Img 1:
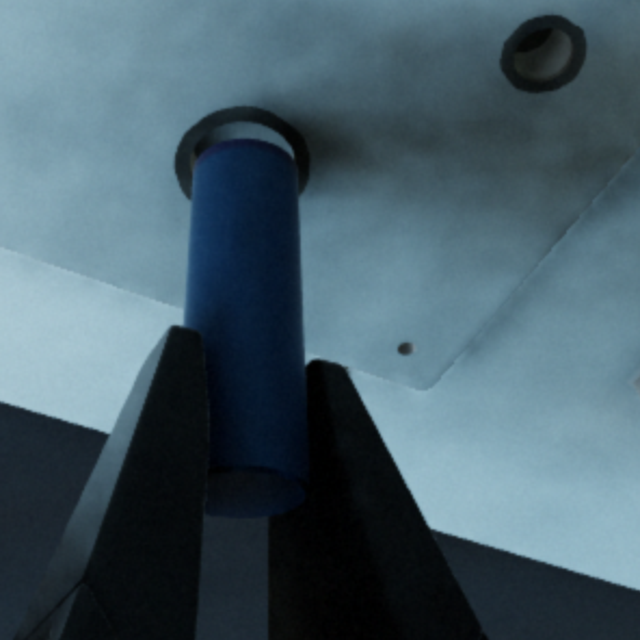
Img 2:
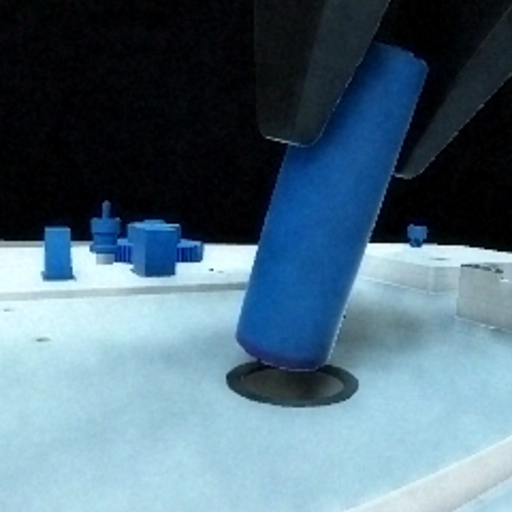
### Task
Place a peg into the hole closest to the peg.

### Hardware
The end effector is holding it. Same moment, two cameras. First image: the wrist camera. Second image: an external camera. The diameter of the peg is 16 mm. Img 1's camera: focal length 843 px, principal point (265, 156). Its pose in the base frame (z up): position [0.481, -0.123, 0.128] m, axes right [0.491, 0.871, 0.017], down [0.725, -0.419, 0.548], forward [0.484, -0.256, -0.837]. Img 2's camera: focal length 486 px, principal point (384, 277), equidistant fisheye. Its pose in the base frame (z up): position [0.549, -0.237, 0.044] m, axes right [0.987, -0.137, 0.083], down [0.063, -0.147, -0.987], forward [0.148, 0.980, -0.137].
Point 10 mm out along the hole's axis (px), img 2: (295, 321)
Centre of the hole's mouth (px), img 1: (242, 167)
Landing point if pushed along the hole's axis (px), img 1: (245, 153)
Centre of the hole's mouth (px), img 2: (293, 380)
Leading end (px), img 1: (245, 171)
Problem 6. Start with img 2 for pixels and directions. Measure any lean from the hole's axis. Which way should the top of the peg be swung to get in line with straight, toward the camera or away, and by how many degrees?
Away from the camera, 9°
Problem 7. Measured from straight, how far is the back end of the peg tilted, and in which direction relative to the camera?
9°, toward the camera
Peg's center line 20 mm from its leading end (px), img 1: (243, 281)
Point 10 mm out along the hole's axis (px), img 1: (242, 204)
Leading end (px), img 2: (281, 346)
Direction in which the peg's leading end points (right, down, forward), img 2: [-0.32, 0.92, 0.24]
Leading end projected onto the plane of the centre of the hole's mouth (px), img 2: (280, 375)
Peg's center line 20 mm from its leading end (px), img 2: (316, 232)
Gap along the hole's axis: 5 mm
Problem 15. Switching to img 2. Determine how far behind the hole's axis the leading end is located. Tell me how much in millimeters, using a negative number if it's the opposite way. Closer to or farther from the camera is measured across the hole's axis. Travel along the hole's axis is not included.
2
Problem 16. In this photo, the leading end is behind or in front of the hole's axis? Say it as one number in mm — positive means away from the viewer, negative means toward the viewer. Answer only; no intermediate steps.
2
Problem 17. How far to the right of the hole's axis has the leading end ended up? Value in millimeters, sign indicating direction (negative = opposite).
-2
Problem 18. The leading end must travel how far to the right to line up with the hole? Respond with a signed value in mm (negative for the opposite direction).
2
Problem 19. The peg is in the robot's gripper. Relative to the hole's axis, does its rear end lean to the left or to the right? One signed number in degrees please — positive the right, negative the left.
13
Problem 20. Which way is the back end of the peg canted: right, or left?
It's canted right.
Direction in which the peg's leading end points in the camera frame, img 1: [0.00, -0.75, 0.66]
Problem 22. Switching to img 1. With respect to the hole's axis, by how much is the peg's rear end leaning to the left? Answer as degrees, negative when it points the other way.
0
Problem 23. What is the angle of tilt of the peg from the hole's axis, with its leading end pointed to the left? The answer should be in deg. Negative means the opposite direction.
0
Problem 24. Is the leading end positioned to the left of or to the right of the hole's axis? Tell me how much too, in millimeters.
0 mm
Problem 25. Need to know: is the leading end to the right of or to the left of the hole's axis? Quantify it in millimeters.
0 mm
